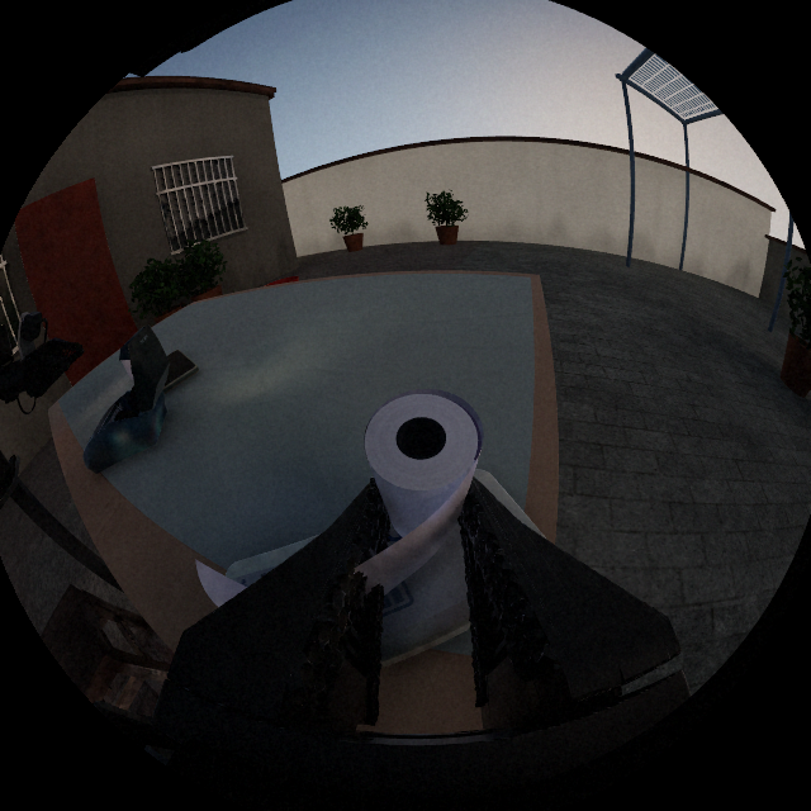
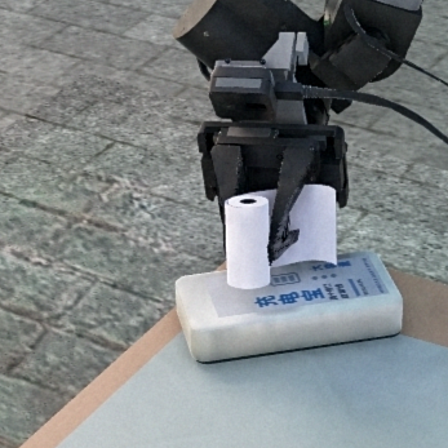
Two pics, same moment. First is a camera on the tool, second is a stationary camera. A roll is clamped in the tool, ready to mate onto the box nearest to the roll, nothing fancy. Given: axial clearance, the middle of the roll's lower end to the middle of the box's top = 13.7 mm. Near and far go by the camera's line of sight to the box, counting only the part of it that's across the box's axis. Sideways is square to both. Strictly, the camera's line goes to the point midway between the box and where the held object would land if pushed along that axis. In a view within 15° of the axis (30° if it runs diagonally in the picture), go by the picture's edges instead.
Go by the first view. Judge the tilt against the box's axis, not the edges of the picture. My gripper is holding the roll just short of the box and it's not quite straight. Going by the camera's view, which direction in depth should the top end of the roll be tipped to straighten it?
Away from the camera
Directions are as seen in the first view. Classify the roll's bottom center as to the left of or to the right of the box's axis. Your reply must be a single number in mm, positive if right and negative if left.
6
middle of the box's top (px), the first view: (377, 578)
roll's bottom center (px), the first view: (383, 559)
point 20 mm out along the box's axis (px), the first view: (366, 560)
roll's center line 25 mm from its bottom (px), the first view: (372, 547)
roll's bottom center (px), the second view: (278, 272)
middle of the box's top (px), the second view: (286, 287)
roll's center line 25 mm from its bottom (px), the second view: (277, 237)
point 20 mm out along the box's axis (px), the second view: (286, 263)
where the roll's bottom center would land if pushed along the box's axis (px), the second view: (278, 289)
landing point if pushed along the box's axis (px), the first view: (389, 572)
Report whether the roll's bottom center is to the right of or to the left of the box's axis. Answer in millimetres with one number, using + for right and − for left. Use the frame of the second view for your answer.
-5
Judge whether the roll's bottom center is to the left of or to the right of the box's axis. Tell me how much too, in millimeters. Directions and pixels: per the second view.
5 mm left
